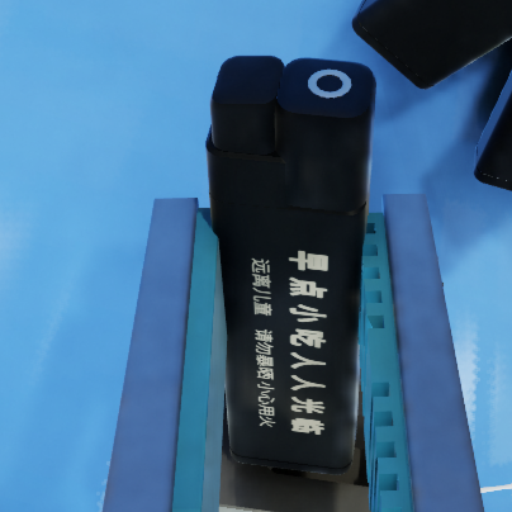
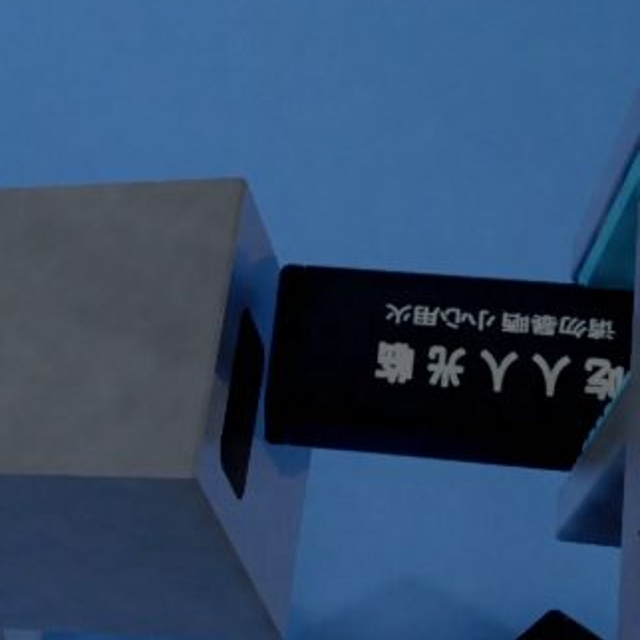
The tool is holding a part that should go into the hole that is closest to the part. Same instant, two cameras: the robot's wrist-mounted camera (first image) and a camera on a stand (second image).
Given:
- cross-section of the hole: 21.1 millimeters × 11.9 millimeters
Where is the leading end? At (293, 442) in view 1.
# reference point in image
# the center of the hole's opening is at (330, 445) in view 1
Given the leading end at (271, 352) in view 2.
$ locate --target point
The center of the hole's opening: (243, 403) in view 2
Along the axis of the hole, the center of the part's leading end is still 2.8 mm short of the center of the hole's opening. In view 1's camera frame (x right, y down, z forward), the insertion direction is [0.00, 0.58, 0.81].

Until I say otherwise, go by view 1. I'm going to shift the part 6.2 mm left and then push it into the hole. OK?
No. That move goes the wrong way. Tilt the part's tail end 12.3° towards the camera, pivoting on its leading end. Shift the part 6.2 mm right. Then slide it straight in.
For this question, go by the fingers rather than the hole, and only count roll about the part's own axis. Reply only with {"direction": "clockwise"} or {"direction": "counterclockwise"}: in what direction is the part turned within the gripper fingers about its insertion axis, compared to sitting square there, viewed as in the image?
{"direction": "clockwise"}
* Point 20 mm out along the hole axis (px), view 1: (332, 400)
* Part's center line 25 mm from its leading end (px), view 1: (292, 351)
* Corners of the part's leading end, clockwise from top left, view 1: (240, 406), (358, 421), (350, 479), (227, 464)
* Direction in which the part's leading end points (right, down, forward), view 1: [-0.01, 0.74, 0.67]
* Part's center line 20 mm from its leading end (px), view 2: (449, 367)
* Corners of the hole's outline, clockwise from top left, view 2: (244, 298), (266, 351), (241, 508), (217, 459)
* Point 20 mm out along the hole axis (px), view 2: (418, 404)
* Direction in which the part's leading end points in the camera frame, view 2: [-0.96, -0.10, 0.25]
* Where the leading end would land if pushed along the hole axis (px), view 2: (247, 353)
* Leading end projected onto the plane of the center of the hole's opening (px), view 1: (294, 448)
